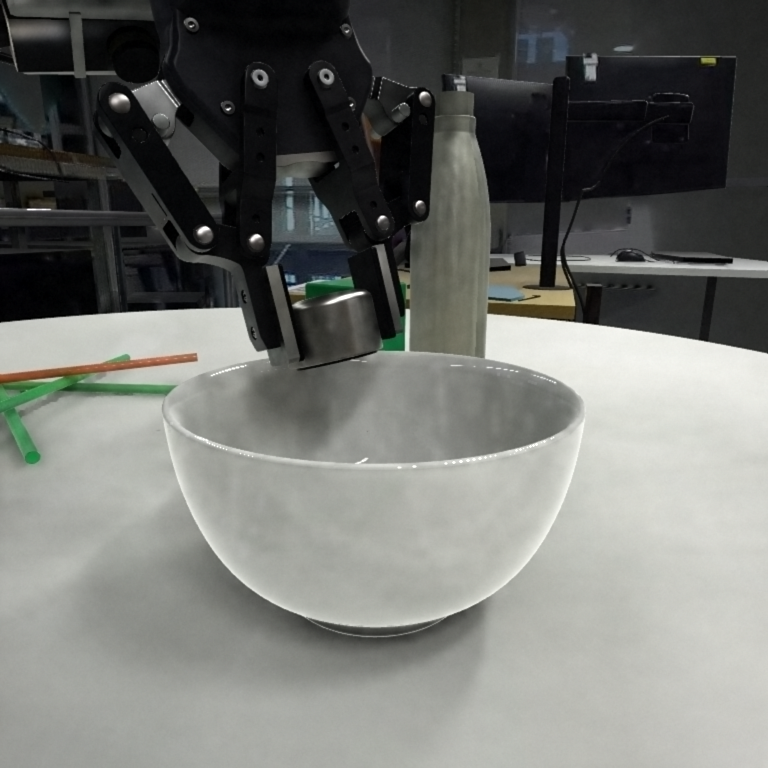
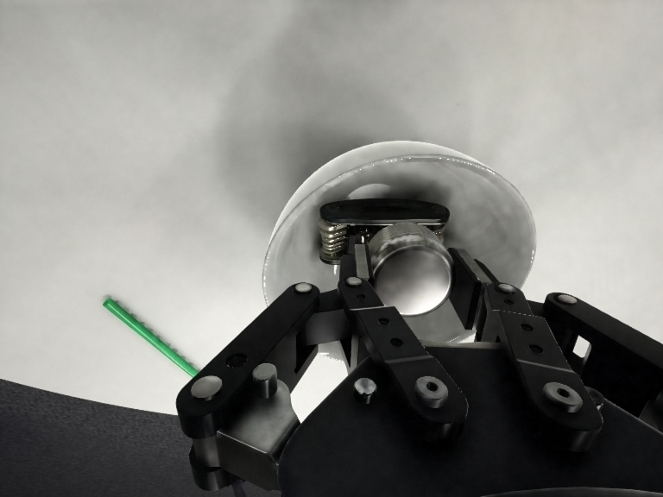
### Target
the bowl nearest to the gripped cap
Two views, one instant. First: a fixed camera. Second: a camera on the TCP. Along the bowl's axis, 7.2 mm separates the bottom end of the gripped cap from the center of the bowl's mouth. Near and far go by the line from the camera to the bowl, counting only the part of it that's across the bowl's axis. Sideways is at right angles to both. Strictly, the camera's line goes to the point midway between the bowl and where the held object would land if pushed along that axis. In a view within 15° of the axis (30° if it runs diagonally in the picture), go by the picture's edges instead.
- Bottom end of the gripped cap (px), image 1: [337, 361]
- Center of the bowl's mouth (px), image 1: [374, 391]
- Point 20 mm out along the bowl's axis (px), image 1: [374, 339]
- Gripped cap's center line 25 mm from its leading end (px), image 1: [322, 300]
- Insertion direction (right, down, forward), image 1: [-0.01, 0.97, 0.26]
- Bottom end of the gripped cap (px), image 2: [402, 258]
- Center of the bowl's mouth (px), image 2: [398, 283]
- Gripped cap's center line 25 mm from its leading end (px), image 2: [412, 281]
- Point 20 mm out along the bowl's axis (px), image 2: [407, 310]
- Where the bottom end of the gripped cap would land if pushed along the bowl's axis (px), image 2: [399, 249]
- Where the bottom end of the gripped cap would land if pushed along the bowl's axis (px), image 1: [337, 378]
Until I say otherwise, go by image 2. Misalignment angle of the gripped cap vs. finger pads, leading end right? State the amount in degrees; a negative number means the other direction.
0
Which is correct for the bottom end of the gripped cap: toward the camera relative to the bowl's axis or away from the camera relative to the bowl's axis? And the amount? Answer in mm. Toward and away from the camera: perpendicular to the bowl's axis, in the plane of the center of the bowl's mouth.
Toward, 24.0 mm
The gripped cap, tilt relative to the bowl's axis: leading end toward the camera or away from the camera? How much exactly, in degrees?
Away, 16 degrees
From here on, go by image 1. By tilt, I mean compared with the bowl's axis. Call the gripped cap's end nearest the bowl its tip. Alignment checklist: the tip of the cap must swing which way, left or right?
left
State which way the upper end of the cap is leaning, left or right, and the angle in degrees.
Left, 13 degrees
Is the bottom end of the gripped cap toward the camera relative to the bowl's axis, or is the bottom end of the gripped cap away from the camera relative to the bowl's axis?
Away
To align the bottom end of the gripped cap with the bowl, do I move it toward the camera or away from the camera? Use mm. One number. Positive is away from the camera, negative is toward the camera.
-20.1
